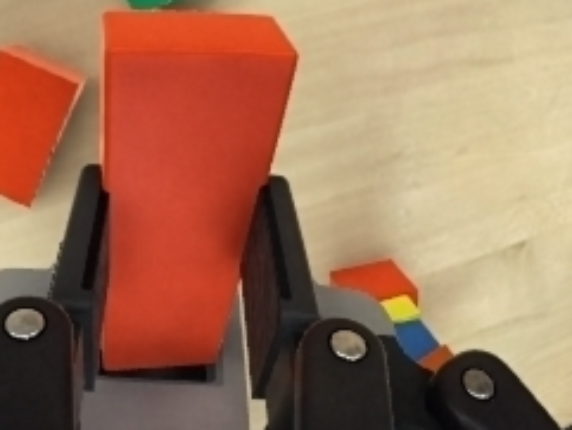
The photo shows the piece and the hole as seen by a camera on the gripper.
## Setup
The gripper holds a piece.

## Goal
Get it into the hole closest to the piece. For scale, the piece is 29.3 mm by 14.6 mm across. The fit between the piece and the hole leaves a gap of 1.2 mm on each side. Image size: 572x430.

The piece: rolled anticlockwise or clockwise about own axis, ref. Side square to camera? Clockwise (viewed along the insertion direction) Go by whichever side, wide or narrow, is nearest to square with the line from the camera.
anticlockwise
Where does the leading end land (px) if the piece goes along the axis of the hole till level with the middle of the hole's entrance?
[156, 351]
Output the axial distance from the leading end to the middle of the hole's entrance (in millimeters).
3 mm
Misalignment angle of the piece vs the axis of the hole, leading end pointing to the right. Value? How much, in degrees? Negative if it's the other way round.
1.0
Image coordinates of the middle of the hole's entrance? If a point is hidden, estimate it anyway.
[156, 351]
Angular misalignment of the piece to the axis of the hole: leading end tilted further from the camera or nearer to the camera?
nearer
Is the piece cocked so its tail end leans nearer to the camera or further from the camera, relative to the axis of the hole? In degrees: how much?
further, 1.6 deg
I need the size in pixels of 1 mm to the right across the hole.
3.7
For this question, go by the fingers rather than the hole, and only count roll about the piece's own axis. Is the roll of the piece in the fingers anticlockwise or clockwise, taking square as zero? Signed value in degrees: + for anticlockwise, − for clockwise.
9.4
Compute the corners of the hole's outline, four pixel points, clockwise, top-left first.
[100, 321], [213, 328], [215, 382], [95, 375]
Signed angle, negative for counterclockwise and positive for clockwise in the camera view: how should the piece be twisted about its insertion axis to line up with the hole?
7.6°
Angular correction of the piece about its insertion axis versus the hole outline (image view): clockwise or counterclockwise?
clockwise
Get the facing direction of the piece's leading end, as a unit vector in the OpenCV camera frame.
[-0.06, 0.68, 0.73]
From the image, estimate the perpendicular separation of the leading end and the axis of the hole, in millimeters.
0 mm
